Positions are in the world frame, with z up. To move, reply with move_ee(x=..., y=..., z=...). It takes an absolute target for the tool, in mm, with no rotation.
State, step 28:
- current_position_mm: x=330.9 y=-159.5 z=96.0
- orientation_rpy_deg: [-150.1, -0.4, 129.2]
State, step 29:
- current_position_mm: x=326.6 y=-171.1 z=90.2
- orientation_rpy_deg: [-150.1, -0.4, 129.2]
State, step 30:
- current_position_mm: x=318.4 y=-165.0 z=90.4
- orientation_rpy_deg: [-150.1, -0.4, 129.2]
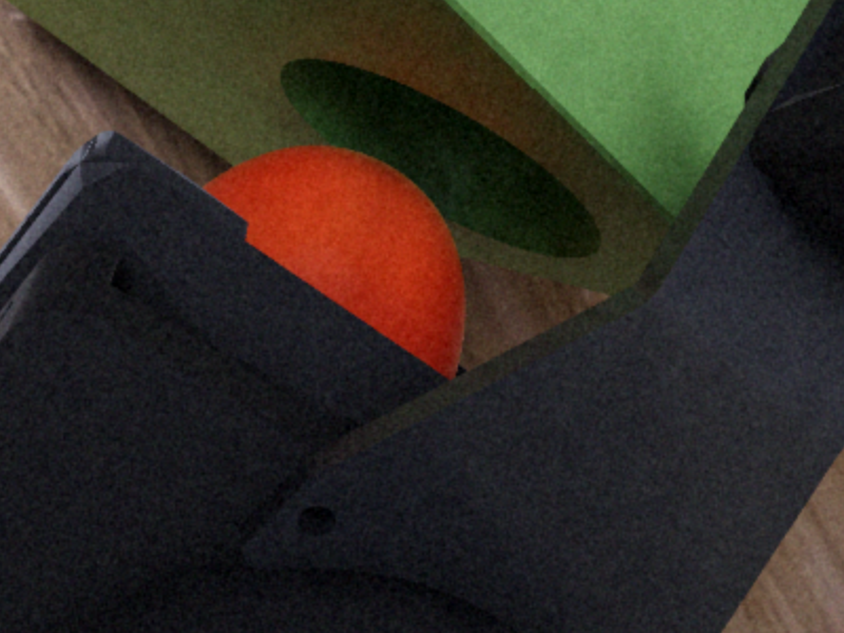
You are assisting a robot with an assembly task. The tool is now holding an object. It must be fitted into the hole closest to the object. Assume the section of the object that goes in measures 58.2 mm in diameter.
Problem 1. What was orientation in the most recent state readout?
[-150.1, -0.4, 129.2]

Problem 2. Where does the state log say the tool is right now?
x=318.4 y=-165.0 z=90.4

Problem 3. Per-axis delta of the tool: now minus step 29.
x=-8.2 y=6.1 z=0.2
